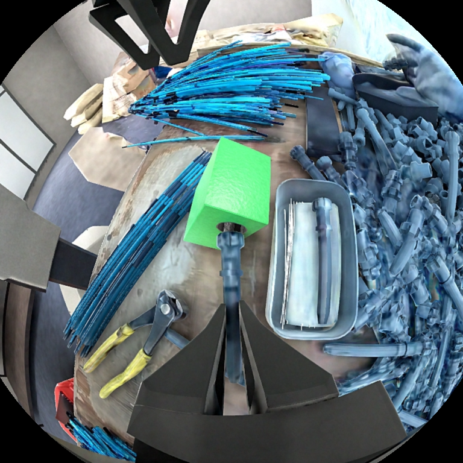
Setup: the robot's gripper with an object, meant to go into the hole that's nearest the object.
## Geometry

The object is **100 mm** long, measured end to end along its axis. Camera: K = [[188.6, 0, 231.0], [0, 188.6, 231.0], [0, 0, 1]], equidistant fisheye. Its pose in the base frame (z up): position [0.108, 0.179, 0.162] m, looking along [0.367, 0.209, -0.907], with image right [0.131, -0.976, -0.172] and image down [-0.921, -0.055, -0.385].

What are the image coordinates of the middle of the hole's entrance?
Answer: (231, 228)

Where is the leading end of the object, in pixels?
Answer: (230, 234)

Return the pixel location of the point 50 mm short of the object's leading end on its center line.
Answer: (232, 311)

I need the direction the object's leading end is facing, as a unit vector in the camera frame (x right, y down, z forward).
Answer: [-0.03, -0.96, 0.28]

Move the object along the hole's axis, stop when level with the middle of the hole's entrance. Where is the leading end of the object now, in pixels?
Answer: (230, 230)

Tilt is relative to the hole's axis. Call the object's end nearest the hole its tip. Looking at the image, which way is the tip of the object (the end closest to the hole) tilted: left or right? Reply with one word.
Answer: left

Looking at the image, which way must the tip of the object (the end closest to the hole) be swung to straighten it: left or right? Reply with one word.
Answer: right

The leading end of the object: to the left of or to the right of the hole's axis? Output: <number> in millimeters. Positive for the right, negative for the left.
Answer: -0.4

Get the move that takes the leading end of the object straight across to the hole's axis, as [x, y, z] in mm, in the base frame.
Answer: [0.0, -1.3, 3.8]

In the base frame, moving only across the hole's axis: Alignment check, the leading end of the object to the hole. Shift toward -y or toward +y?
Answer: -y

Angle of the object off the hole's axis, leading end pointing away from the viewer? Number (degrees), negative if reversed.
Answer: -5

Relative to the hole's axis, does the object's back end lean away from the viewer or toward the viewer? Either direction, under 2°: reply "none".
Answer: away

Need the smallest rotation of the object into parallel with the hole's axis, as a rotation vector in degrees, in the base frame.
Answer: [0, 7, -8]

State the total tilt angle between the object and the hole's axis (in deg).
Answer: 11°
